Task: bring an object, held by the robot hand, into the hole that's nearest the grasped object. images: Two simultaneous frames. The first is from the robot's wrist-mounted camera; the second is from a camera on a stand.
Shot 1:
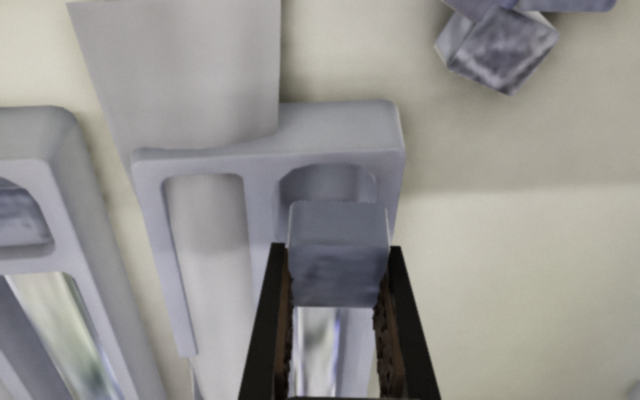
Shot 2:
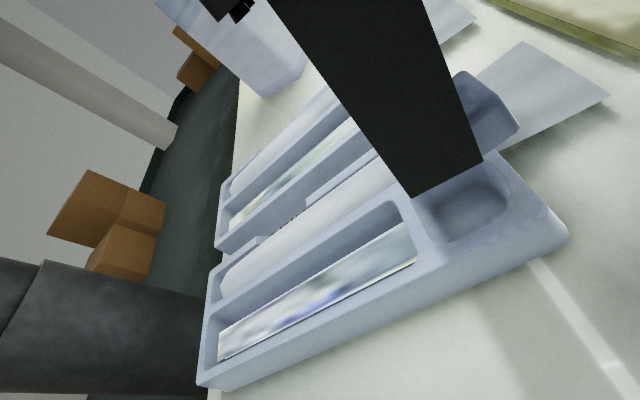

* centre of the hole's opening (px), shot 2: (452, 198)
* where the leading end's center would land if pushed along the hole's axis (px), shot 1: (324, 175)
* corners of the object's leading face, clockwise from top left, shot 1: (290, 196), (386, 199), (374, 264), (291, 262)
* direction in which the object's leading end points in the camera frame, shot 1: [0.01, -0.74, 0.67]
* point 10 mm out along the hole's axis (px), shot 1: (329, 230)
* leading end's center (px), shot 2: (463, 141)
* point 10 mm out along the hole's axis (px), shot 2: (443, 188)

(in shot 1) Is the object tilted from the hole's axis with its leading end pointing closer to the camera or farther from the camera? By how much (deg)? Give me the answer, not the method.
5° closer

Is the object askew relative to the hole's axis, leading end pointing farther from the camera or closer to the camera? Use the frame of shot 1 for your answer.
closer
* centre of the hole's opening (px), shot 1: (325, 211)
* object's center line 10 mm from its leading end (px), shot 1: (336, 259)
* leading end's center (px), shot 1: (335, 232)
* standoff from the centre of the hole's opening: 27.6 mm

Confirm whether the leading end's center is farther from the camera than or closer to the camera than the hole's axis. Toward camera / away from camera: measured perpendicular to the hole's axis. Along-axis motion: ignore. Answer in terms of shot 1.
closer

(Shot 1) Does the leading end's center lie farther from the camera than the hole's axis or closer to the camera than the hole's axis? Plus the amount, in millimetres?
16.7 mm closer
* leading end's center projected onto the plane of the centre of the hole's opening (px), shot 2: (485, 176)

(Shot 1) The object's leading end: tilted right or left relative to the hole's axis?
right
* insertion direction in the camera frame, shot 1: [-0.12, -0.66, 0.74]
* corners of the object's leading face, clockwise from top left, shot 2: (418, 149), (484, 96), (525, 130), (441, 188)
